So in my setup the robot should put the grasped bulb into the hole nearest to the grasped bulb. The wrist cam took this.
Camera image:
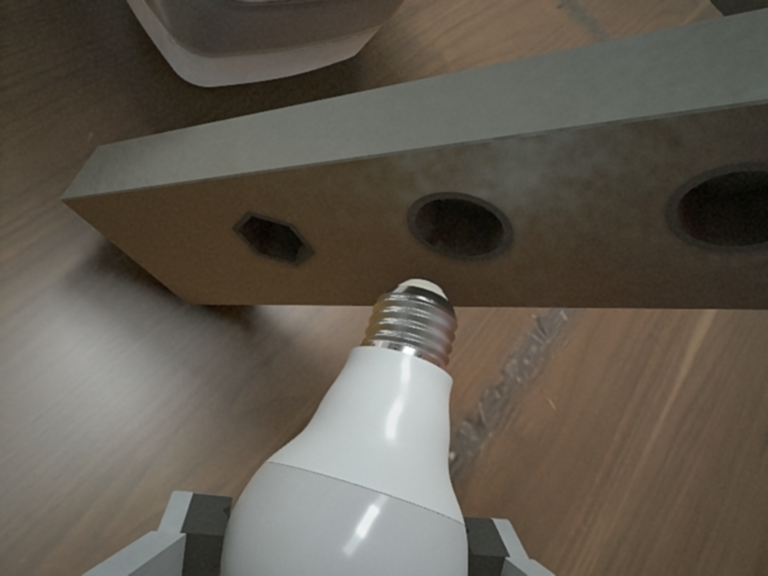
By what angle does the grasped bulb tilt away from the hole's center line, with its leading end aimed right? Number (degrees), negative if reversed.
1
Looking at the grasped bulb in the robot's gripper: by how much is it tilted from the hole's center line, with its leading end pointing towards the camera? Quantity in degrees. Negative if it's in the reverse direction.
6
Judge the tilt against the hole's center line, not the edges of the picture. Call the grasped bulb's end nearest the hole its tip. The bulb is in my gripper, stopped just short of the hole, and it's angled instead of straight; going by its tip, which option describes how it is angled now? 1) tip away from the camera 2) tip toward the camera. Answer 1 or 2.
2
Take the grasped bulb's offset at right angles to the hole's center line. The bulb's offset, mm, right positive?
-5 mm
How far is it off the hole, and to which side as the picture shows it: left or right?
5 mm to the left
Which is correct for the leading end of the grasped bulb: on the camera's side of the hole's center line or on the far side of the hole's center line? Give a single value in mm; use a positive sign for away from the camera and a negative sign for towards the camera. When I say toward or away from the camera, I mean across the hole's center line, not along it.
7
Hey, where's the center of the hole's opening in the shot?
(458, 228)
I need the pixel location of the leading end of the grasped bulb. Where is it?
(425, 282)
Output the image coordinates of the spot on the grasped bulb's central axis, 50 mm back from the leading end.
(377, 446)
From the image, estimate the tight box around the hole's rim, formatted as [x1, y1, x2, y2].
[415, 198, 504, 255]
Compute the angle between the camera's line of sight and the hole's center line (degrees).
53 degrees
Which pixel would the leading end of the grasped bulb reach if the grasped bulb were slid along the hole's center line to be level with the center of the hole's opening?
(438, 237)
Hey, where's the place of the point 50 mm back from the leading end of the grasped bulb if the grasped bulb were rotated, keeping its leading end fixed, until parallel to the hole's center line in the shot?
(380, 443)
